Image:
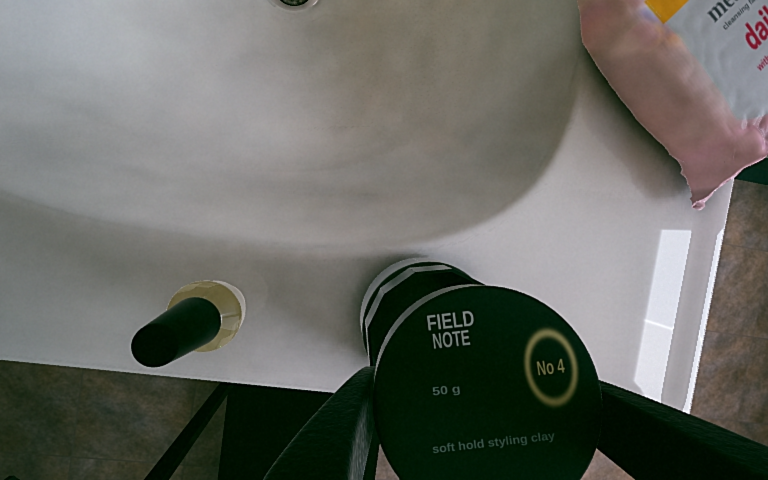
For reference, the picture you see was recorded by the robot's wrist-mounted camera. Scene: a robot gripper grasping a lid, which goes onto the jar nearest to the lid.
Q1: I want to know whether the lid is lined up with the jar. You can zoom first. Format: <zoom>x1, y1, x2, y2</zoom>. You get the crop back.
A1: <zoom>270, 110, 640, 480</zoom>
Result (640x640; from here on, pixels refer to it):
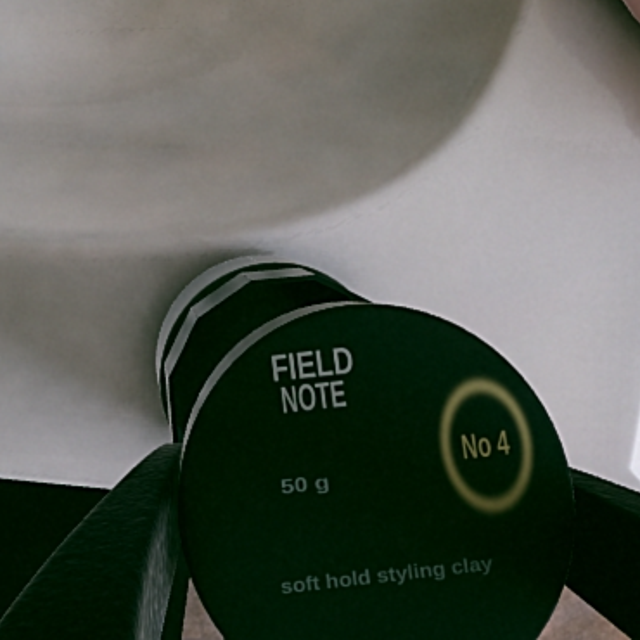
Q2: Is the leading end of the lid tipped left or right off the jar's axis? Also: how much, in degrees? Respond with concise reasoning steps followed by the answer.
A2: Leading end at (350, 472)
10 mm back along its center line: (363, 488)
If it were straight, that would be at (368, 496)
The difference has a component of 5.5 px left
At about 4.86 px/mm, that's 5.5 / 4.86 = 1.1 mm
Its rear end leans asin(1.1 / 10) = 6° that way, so its leading end points right
Final answer: 6 deg right
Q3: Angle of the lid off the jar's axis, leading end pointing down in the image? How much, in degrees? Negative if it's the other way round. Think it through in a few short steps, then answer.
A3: Leading end at (350, 472)
10 mm back along its center line: (363, 488)
If it were straight, that would be at (368, 496)
The difference has a component of 7.7 px up in the image
At about 4.93 px/mm, that's 7.7 / 4.93 = 1.6 mm
Its rear end leans asin(1.6 / 10) = 9° that way, so its leading end points down in the image
Final answer: 9
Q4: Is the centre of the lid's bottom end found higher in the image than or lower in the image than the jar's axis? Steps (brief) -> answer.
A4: Leading end at (350, 472), jar at (291, 398)
Gap along the axis ≈ 29.7 mm
Pushed straight on, it lands at (309, 421)
Its miss has a component of 23.3 px down in the image
Scale that way ≈ 3.73 px/mm
Offset = 23.3 / 3.73 = 6.2 mm
Final answer: lower
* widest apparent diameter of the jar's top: 250 px
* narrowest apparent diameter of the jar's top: 235 px
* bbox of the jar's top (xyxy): [169, 274, 409, 520]
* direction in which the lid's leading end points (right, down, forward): [0.00, 0.11, 0.99]
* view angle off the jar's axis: 24 deg
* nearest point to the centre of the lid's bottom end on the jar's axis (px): (328, 445)
